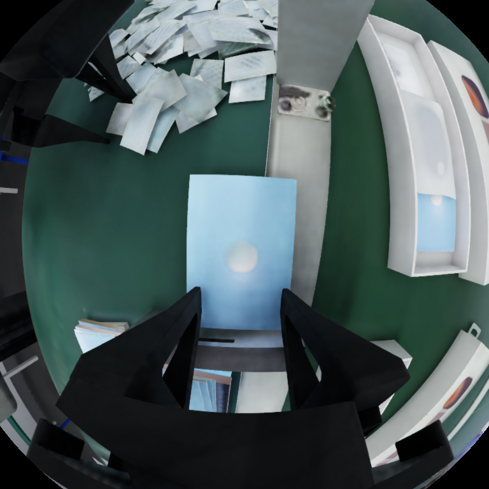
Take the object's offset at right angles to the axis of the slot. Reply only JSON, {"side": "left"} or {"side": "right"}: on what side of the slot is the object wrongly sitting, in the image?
{"side": "right"}
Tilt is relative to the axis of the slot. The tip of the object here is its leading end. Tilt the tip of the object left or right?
Right
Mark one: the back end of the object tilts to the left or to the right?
right
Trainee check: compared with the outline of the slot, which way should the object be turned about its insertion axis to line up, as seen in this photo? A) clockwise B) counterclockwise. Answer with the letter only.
A
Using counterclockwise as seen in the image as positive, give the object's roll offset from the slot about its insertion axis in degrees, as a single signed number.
7
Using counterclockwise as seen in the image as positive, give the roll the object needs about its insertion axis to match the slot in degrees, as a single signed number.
-7
